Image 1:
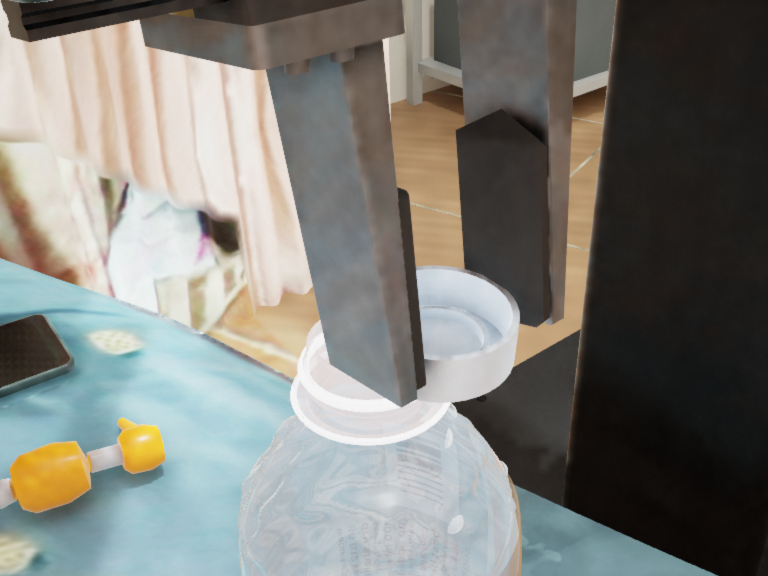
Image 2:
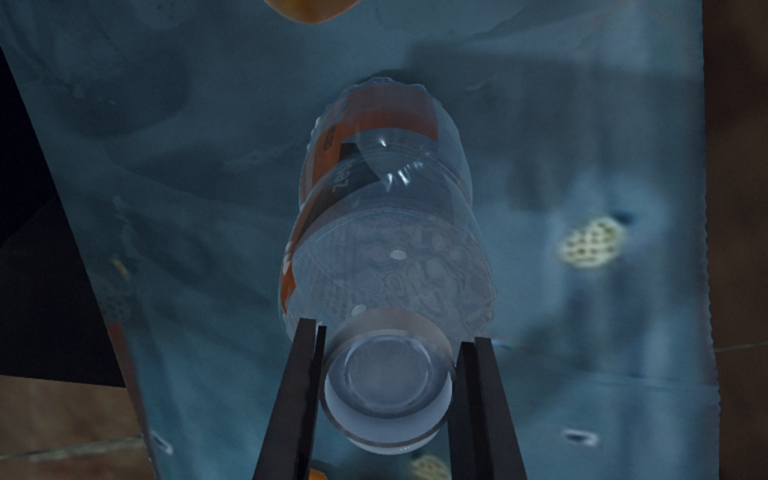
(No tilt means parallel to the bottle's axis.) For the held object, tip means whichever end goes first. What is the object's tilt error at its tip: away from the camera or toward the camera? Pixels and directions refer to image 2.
The tip is off by 4° away from the camera.
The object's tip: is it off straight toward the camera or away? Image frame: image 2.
Away, by 4°.
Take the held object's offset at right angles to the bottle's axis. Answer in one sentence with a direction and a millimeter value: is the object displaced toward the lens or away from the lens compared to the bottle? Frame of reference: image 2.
It is displaced 20.3 mm toward the lens.
